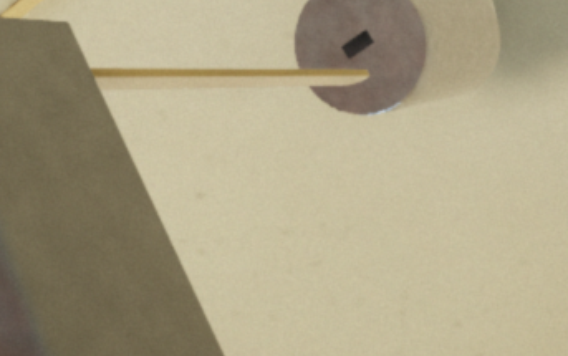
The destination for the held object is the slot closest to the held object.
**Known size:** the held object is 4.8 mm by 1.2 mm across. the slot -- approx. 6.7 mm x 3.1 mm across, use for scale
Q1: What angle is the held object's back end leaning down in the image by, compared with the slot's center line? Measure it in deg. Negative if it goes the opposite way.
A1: -3.1
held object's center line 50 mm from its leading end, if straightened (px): (215, 96)
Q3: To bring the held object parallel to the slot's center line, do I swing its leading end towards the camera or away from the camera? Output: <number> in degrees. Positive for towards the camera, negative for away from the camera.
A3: -2.0
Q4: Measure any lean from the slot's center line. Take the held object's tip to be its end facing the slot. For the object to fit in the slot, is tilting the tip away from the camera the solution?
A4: Yes
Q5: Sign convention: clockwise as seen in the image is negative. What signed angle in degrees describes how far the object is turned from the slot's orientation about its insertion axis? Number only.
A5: -8.3
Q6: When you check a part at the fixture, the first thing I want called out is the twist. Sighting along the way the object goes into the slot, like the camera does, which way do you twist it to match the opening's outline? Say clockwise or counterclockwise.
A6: counterclockwise
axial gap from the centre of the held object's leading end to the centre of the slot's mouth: 23.1 mm
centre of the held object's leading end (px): (361, 77)
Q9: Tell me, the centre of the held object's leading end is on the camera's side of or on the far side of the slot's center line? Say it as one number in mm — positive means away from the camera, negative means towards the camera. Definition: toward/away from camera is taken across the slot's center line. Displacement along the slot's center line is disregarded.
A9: -10.5
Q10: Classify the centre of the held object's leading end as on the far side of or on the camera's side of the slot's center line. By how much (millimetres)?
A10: camera's side, 10.5 mm
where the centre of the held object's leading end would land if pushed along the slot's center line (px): (411, 71)
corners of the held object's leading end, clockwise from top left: (349, 79), (371, 69), (373, 75), (352, 85)
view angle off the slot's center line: 24.5 degrees
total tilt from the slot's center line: 3.7 degrees
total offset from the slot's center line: 12.3 mm
